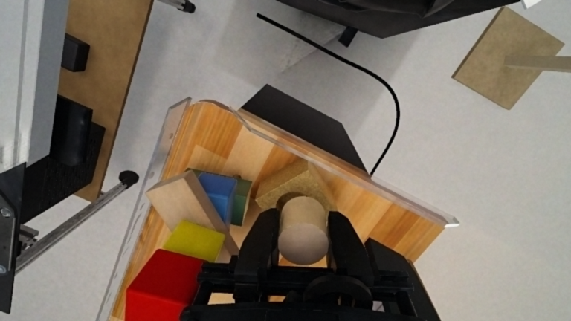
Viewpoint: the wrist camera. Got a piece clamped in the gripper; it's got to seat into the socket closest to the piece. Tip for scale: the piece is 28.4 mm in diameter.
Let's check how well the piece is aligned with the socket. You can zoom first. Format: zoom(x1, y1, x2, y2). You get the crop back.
zoom(230, 110, 390, 270)
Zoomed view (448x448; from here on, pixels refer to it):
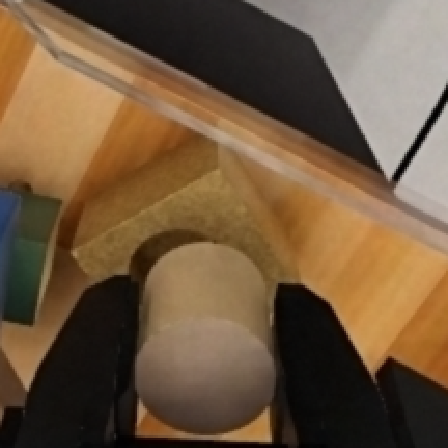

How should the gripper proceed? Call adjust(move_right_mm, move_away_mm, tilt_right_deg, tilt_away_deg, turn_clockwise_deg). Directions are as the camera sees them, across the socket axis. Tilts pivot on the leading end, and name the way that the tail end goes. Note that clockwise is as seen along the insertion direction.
adjust(-6.3, 14.1, 0, 0, 0)
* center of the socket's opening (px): (180, 276)
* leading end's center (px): (204, 295)
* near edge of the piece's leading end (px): (206, 241)
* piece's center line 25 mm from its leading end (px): (204, 363)
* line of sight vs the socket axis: 31.3°
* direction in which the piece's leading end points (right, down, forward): [0.06, -0.37, 0.93]
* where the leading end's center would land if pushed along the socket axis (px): (204, 231)
